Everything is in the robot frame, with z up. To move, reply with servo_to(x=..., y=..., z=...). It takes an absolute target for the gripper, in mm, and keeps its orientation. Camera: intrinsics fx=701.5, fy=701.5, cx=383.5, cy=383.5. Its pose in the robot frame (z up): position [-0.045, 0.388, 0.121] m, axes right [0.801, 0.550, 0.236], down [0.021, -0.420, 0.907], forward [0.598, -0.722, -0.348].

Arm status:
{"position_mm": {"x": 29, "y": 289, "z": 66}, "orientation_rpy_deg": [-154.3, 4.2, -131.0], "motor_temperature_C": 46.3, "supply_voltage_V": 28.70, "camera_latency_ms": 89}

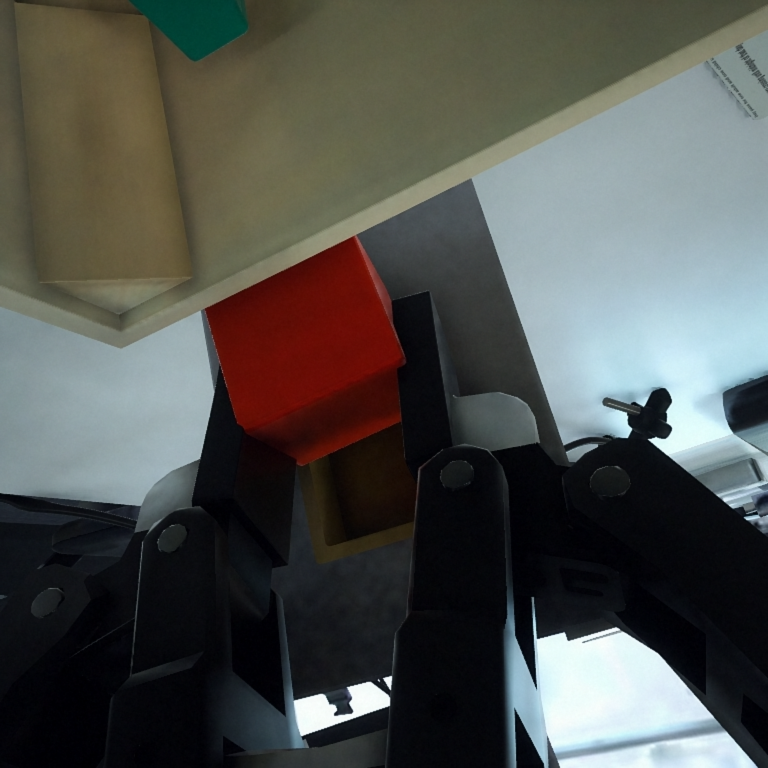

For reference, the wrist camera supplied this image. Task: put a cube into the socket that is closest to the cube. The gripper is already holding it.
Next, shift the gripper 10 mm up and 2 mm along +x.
servo_to(x=31, y=289, z=76)

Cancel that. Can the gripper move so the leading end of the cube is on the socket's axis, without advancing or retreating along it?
servo_to(x=31, y=291, z=82)
